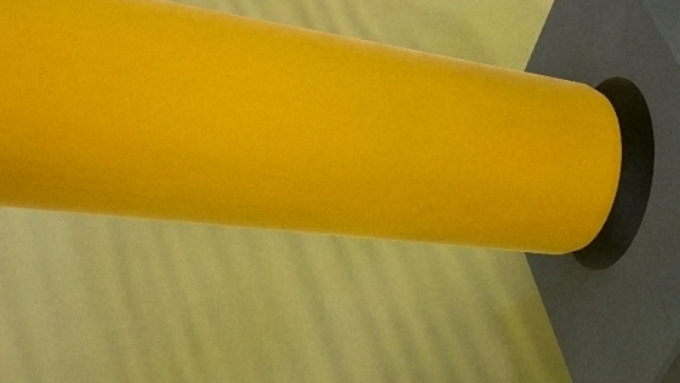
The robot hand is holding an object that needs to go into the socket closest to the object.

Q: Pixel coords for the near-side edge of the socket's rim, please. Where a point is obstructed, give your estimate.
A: (652, 179)
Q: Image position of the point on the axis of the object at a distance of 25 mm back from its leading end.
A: (423, 148)
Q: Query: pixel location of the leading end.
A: (584, 171)
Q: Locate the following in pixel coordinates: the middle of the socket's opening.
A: (604, 173)
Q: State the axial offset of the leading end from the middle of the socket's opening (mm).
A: 1.7
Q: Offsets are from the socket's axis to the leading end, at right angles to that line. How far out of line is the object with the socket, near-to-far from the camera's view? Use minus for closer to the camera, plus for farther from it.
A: +2.5 mm
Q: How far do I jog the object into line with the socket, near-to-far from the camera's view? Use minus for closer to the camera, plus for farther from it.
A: -2.5 mm
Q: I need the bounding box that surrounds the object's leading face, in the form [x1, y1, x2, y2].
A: [547, 90, 627, 252]
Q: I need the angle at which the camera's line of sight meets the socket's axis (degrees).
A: 62.5
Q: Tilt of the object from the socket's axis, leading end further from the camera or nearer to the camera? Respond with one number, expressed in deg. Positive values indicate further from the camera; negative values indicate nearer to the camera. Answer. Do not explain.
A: 1.1
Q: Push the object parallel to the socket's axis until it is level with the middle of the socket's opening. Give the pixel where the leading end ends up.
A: (595, 172)
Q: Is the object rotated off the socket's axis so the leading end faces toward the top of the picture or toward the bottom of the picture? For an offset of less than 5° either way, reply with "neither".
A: neither
